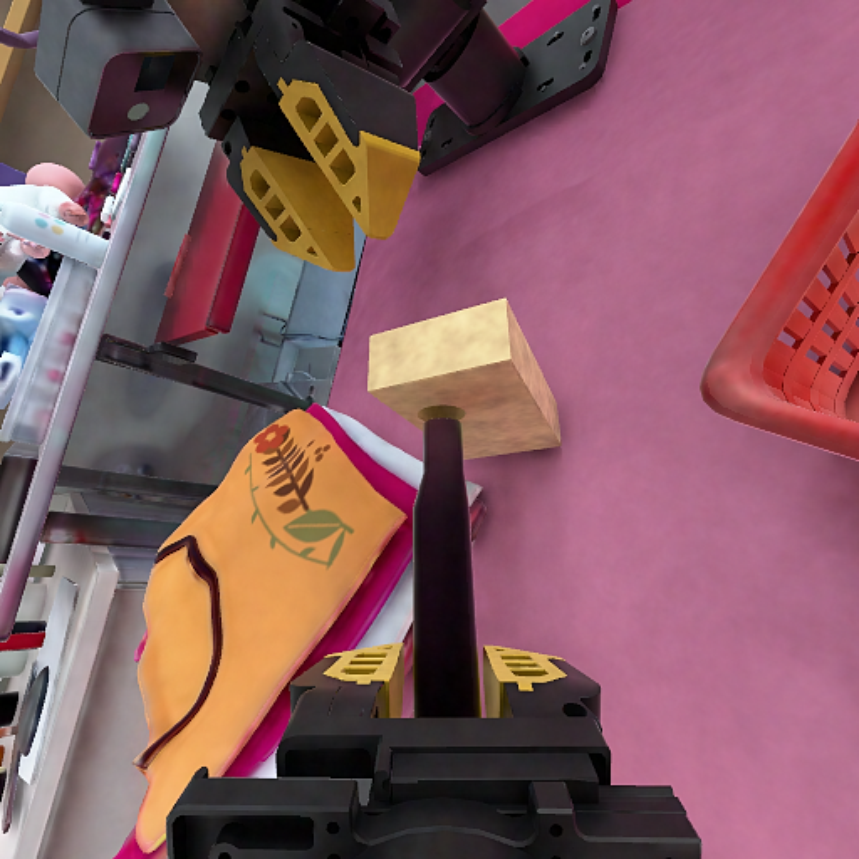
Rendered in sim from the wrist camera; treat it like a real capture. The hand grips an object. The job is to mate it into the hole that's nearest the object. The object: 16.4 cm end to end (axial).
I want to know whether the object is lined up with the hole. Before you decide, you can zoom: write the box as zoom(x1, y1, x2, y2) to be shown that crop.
zoom(330, 320, 610, 600)
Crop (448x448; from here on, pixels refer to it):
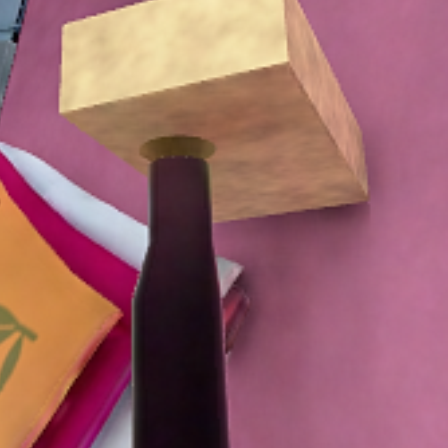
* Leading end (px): (179, 164)
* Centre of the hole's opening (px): (177, 150)
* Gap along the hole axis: 1.1 cm
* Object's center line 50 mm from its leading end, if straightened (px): (182, 344)
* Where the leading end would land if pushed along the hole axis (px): (178, 128)

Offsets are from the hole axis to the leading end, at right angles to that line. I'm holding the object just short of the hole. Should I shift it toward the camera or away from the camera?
I should shift it away from the camera.

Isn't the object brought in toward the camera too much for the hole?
Yes

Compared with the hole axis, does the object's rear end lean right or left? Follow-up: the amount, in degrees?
Left, 1.1°
